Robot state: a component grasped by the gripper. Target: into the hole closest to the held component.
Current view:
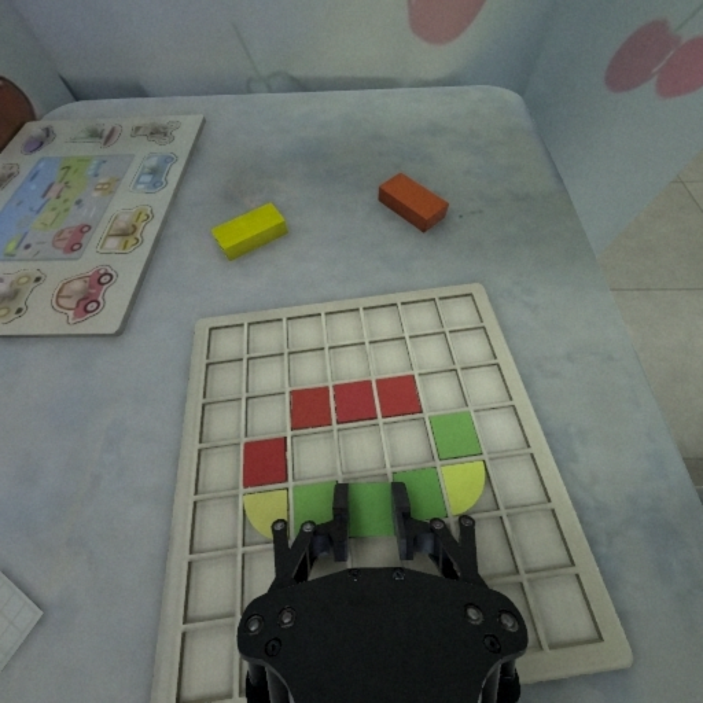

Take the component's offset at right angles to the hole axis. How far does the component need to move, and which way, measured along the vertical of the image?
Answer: 3.0 mm toward the top

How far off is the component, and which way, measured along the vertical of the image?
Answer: 3.0 mm toward the bottom

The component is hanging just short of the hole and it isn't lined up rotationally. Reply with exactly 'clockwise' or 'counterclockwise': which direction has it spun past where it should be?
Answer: clockwise

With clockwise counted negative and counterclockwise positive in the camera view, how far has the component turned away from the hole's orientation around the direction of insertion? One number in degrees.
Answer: -7°

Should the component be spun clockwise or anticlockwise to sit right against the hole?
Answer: anticlockwise
